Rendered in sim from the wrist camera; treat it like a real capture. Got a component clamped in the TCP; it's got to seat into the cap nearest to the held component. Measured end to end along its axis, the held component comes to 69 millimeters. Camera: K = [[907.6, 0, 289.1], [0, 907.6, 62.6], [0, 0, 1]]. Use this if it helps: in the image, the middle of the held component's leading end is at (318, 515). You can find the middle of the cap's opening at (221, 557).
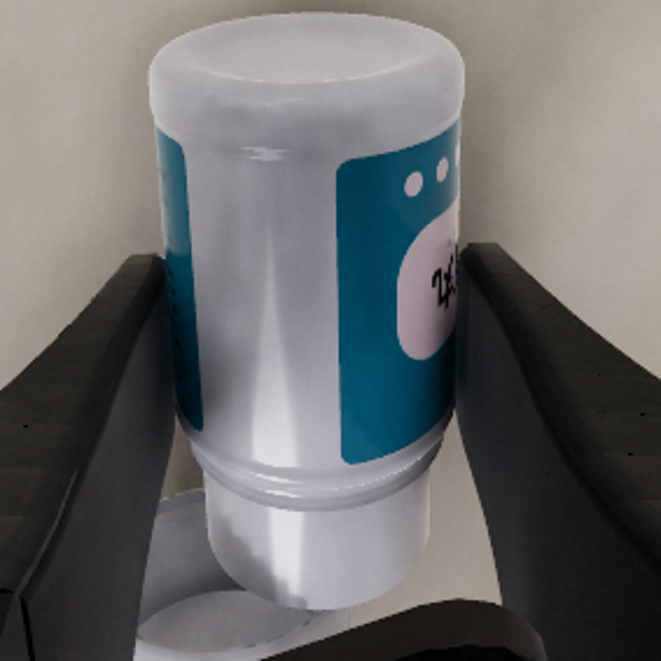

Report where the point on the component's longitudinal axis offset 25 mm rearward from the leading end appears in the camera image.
(313, 360)

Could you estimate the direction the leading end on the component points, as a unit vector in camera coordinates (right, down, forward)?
[0.03, 0.96, 0.28]

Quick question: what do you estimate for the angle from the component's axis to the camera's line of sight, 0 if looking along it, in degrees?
47°

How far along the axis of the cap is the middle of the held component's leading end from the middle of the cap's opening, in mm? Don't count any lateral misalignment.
4.2 mm

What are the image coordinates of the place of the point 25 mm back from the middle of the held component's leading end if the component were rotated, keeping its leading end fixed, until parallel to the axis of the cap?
(314, 343)

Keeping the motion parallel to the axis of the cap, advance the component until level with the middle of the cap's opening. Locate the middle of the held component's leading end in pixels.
(318, 543)

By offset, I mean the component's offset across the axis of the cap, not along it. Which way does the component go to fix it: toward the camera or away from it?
Toward the camera, 2.0 mm.

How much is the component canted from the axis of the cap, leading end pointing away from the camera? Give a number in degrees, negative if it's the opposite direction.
10

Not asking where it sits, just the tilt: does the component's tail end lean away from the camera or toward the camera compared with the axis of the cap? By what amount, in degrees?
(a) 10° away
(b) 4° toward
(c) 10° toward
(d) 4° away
c

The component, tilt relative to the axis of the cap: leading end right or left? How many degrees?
Right, 1°
